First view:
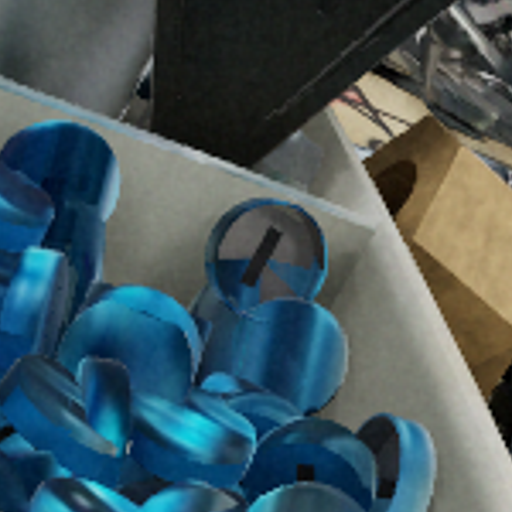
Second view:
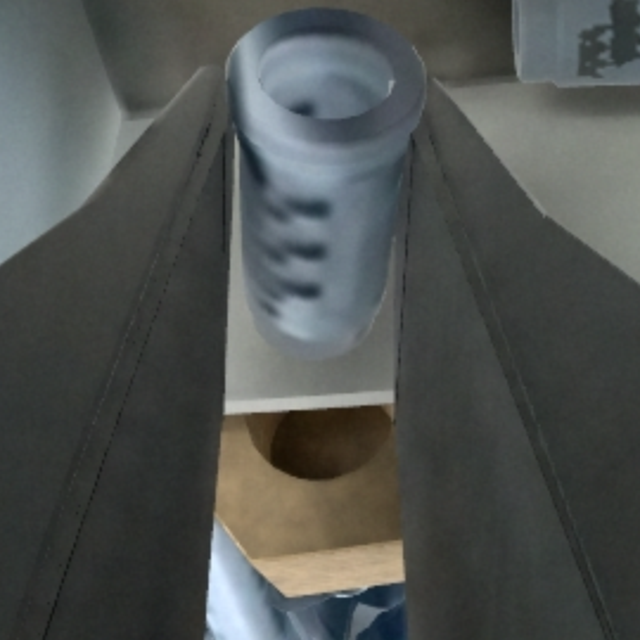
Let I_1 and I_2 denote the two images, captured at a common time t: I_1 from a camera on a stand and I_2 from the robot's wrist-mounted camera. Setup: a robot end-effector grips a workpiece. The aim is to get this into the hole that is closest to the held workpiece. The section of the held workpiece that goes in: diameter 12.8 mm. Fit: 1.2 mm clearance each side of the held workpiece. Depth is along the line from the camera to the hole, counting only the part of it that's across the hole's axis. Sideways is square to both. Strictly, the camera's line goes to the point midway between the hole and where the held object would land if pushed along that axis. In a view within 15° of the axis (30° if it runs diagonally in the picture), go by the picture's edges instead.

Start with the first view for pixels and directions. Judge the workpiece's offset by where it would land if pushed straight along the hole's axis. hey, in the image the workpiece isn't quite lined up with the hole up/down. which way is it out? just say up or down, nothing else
down

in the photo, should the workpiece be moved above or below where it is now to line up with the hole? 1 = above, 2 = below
1

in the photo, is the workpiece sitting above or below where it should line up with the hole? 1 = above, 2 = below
2

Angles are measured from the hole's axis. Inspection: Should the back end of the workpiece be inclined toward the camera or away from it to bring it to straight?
The back end should be inclined 10° toward the camera.

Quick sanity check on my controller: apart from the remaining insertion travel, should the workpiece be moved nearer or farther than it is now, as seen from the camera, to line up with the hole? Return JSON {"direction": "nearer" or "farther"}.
{"direction": "nearer"}

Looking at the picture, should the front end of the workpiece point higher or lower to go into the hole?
lower

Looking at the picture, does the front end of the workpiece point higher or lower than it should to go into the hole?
higher

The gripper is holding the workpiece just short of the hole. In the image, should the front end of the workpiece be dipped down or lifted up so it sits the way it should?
down
